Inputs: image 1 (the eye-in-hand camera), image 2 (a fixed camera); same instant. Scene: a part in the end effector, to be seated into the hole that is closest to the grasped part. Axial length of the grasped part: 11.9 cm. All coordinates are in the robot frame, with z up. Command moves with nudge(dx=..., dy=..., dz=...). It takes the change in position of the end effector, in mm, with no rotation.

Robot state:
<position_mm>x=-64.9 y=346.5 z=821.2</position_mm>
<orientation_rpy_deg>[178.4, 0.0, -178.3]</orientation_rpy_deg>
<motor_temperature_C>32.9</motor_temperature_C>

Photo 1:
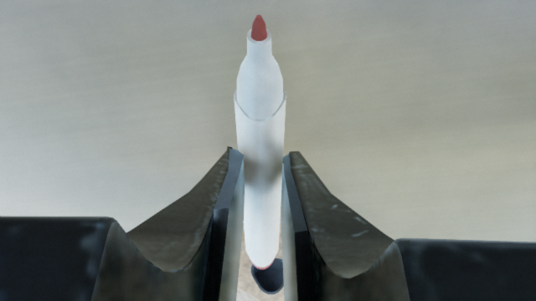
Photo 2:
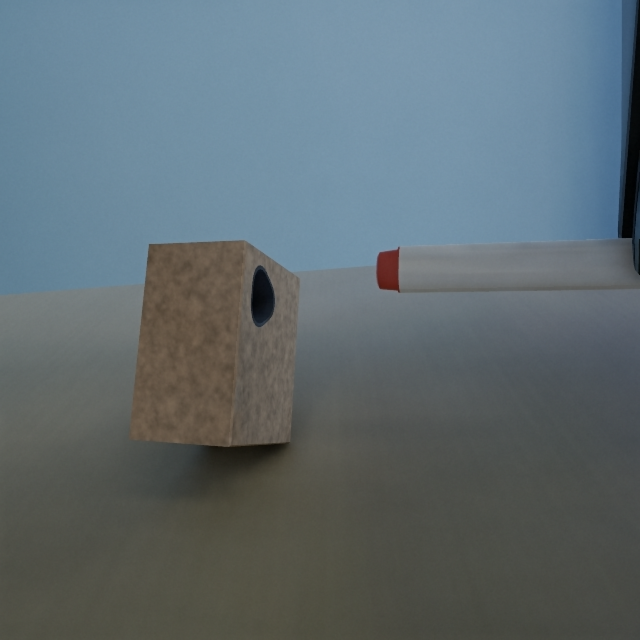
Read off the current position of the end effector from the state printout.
x=-64.9 y=346.5 z=821.2
